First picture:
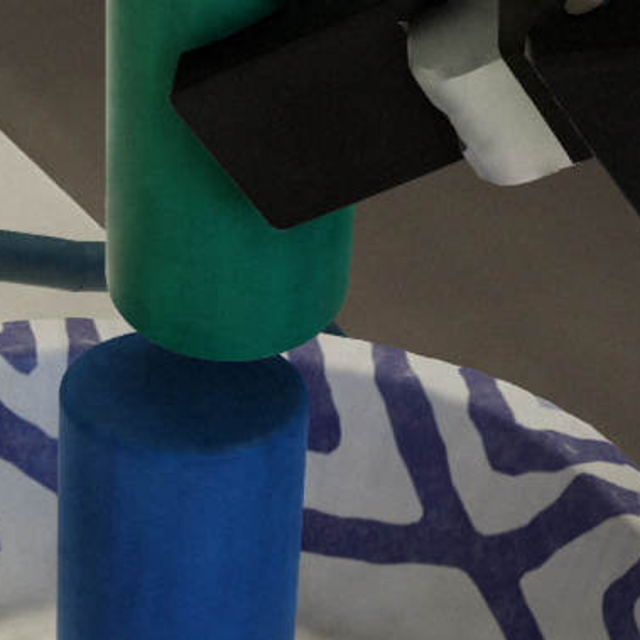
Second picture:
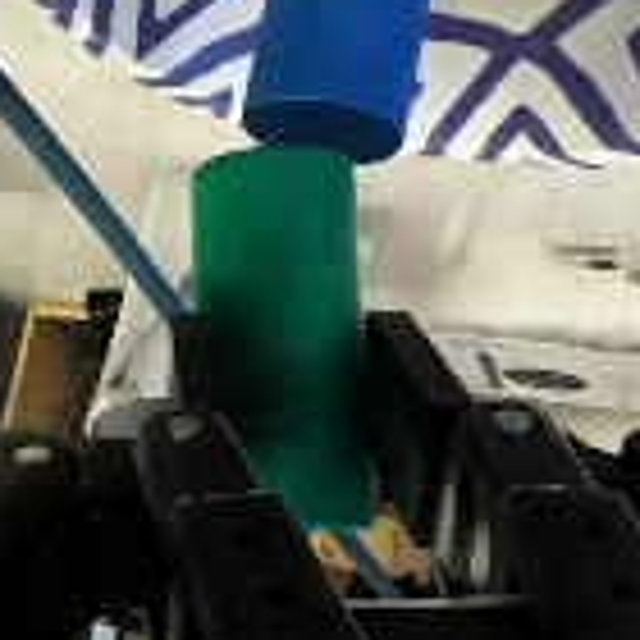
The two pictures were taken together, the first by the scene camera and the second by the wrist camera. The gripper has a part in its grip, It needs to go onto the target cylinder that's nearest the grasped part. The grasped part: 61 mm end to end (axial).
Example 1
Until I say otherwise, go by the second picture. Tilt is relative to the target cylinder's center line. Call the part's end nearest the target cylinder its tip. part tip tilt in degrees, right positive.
-14
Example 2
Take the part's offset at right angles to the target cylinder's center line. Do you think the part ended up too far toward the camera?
Yes
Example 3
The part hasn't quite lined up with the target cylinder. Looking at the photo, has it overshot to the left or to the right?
It has overshot to the left.
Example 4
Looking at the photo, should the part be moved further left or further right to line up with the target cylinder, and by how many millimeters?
Further right, 7.2 mm
